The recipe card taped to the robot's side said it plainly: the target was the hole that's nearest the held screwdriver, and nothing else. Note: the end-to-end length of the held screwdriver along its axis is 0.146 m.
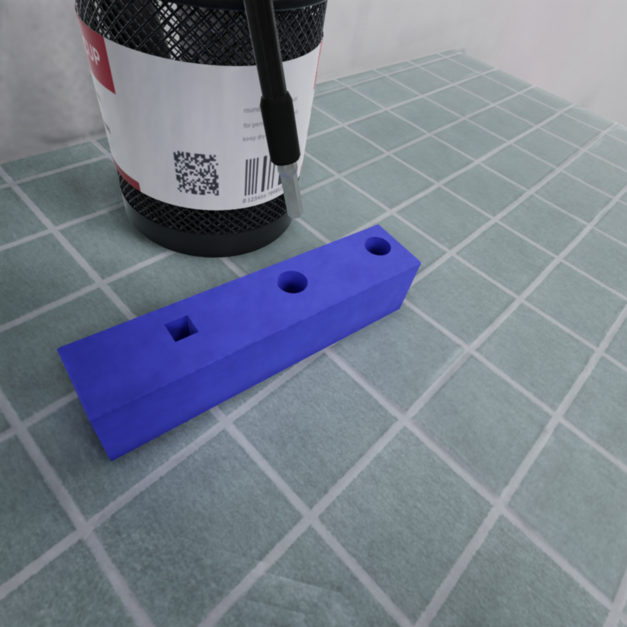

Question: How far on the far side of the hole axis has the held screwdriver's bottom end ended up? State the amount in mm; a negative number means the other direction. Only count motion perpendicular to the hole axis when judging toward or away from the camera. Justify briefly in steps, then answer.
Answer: Lower end at (296, 215), hole at (292, 281)
Gap along the axis ≈ 30.1 mm
Pushed straight in, it lands at (285, 288)
Its miss has a component of 7.9 px nearer to the camera
Scale that way ≈ 2.15 px/mm
Offset = 7.9 / 2.15 = 3.7 mm
So: -3.7
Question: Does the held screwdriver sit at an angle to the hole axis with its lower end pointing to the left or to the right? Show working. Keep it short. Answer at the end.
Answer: Lower end at (296, 215)
30 mm back along its center line: (274, 101)
If it were straight, that would be at (312, 110)
The difference has a component of 39.3 px to the left
At about 4.32 px/mm, that's 39.3 / 4.32 = 9.1 mm
Its back end leans asin(9.1 / 30) = 18° that way, so its lower end points to the right
So: Right
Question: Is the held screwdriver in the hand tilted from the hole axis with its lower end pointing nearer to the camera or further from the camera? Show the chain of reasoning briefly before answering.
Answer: If it were straight, the held screwdriver would be seen about 53° from end-on
It's seen about 63° from end-on
Its back end leans 63 - 53 = 10° further from the camera, so its lower end points nearer to the camera
So: Nearer
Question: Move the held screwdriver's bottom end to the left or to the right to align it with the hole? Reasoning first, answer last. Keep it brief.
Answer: Lower end at (296, 215), hole at (292, 281)
Gap along the axis ≈ 30.1 mm
Pushed straight in, it lands at (285, 288)
Its miss has a component of 6.0 px to the left
Scale that way ≈ 2.97 px/mm
Offset = 6.0 / 2.97 = 2.0 mm
So: Right
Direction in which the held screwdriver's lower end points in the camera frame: [0.14, 0.76, 0.64]
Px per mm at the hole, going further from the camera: 2.1
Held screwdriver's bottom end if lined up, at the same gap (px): (304, 209)
